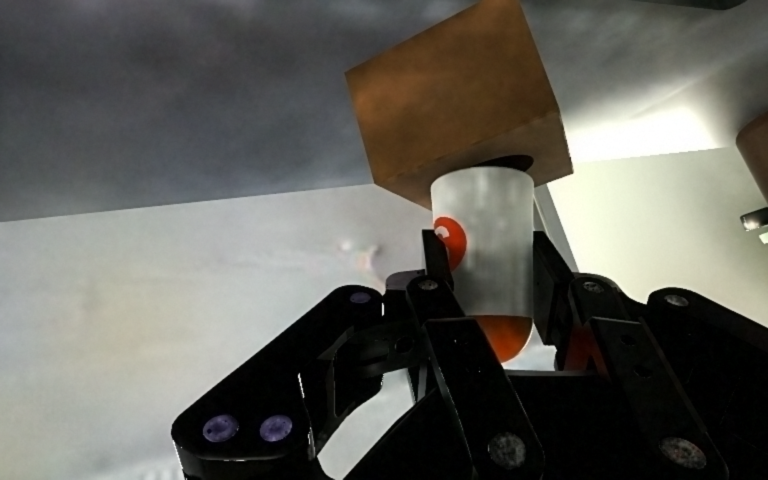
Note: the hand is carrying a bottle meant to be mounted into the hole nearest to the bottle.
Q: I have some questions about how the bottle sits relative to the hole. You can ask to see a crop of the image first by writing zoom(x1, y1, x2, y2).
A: zoom(370, 30, 640, 300)
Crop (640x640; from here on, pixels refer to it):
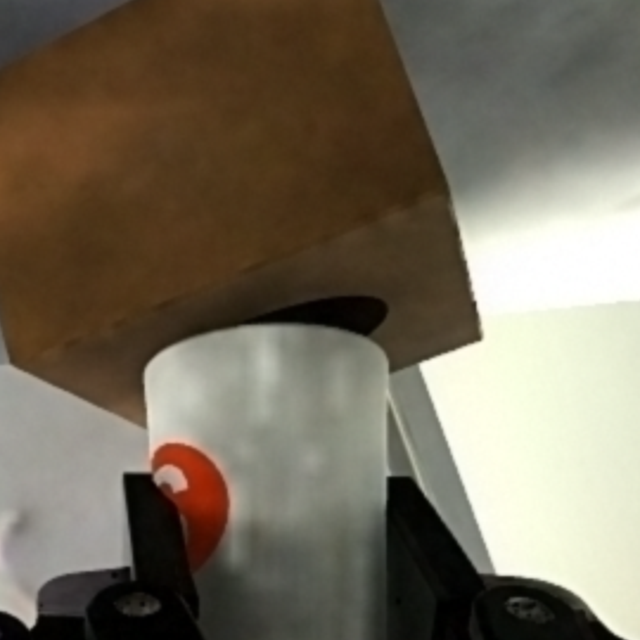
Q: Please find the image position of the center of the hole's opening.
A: (271, 349)
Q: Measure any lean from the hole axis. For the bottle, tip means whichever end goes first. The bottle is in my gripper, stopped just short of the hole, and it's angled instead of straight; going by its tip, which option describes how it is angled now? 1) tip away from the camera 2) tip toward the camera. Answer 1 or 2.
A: 1
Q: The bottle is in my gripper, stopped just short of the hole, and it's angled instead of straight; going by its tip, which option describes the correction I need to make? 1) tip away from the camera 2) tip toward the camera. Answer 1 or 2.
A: 2
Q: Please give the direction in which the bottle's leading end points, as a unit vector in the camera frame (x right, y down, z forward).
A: [0.01, -0.97, 0.25]
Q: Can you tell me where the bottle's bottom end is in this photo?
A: (263, 368)
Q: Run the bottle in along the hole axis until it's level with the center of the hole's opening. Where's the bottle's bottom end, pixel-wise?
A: (253, 337)
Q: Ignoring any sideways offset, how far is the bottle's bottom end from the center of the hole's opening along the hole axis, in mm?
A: 4.9 mm
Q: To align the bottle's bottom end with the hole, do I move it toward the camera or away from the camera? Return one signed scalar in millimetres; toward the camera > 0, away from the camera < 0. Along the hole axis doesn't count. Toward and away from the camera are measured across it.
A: -9.2
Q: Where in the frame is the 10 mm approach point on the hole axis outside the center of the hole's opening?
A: (291, 409)
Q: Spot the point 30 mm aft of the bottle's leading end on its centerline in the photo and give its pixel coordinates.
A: (270, 570)
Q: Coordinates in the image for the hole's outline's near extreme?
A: (261, 315)
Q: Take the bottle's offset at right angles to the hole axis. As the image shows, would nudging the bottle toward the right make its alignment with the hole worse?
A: No
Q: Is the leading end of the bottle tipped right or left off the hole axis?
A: Right
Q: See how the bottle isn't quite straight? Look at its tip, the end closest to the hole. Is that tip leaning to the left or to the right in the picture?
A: Right
